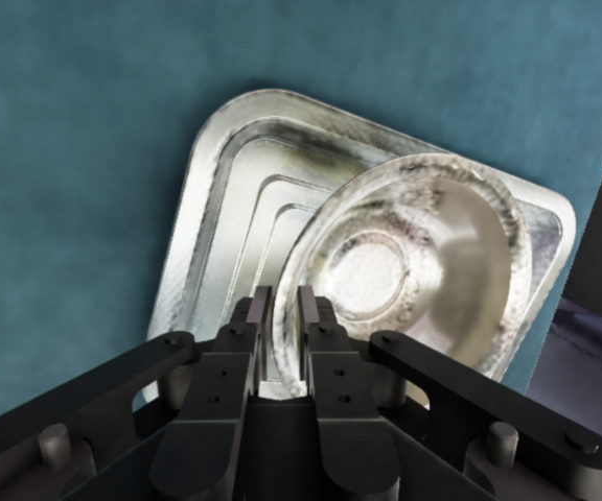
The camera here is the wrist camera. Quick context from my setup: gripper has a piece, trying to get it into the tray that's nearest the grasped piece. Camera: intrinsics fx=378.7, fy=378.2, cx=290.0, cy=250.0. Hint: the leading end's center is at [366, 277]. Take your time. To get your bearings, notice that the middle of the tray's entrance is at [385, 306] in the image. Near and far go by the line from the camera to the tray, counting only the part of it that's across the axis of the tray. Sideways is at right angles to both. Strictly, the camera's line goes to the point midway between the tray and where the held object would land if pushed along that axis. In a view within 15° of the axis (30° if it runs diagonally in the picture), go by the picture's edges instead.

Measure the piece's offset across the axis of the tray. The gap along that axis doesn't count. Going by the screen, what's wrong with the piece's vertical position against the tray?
It's high

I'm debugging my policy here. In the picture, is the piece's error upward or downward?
Upward

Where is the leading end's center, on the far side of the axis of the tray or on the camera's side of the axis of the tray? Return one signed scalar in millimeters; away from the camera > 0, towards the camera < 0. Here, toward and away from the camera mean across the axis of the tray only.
-28.4

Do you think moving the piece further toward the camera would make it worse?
Yes

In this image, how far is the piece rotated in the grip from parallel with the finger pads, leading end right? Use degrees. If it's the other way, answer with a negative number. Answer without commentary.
-19

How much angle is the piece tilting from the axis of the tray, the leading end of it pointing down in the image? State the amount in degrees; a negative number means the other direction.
+6

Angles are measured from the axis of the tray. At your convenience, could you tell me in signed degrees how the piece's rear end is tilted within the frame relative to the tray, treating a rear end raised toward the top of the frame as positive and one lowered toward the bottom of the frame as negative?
+6°
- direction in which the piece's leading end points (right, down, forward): [-0.33, -0.25, 0.91]
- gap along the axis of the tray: 4.9 mm
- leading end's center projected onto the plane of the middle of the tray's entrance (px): [361, 273]
